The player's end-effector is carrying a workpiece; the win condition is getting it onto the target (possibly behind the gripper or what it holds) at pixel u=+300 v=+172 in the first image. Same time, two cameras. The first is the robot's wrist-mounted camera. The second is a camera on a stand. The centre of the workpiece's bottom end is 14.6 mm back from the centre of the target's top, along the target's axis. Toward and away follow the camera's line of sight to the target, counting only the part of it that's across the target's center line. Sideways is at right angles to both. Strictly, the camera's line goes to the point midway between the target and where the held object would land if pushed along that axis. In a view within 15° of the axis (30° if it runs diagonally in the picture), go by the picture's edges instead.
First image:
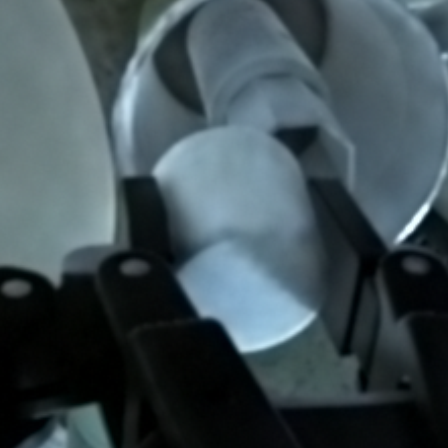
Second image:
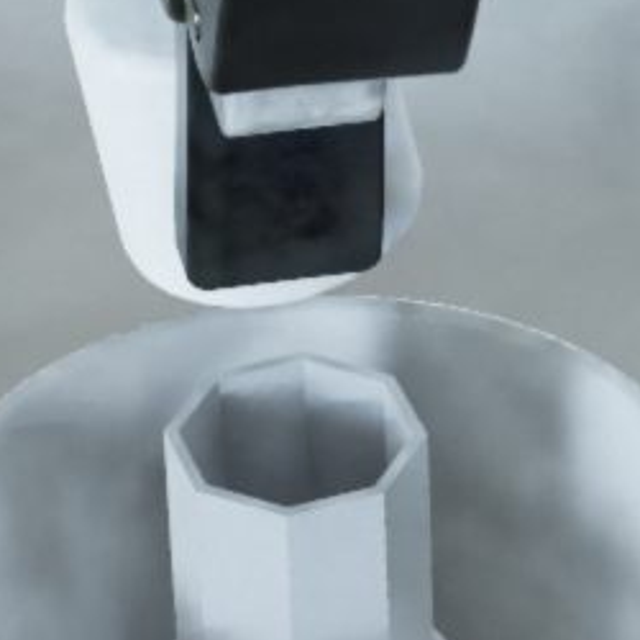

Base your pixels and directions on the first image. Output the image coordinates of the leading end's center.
[224, 189]

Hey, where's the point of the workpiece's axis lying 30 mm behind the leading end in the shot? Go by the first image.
[243, 280]

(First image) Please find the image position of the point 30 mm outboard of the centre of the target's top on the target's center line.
[330, 233]

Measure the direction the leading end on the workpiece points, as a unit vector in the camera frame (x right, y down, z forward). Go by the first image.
[0.02, -0.58, 0.81]

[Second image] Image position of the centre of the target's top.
[296, 432]

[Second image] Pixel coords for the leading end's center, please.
[274, 214]

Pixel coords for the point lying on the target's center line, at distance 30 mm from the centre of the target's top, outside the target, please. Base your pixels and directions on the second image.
[286, 212]

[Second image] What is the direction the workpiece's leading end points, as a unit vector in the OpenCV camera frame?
[0.21, 0.76, 0.61]

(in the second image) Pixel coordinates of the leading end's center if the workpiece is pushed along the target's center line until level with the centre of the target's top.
[278, 318]

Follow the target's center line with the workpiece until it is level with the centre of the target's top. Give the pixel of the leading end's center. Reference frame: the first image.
[216, 162]

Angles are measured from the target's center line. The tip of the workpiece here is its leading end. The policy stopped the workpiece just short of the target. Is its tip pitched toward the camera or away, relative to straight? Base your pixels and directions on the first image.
Its tip is pitched toward the camera.

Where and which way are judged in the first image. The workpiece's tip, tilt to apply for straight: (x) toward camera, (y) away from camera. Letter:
y

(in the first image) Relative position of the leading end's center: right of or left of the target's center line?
left

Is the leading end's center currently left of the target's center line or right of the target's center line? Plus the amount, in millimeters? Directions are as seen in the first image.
left, 17.7 mm

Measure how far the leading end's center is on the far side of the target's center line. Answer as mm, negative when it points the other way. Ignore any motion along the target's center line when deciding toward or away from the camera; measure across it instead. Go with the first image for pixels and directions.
-10.8

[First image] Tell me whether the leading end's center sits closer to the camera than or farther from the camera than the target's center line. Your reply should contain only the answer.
closer

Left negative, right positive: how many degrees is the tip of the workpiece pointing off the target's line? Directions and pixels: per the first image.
3°

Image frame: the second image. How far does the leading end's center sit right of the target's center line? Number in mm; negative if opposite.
-1.4

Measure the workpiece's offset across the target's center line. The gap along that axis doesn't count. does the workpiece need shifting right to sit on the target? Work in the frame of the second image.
yes

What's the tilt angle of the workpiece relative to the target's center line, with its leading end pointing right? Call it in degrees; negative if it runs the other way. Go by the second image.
9

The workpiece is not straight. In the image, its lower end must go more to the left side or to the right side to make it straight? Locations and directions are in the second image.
left
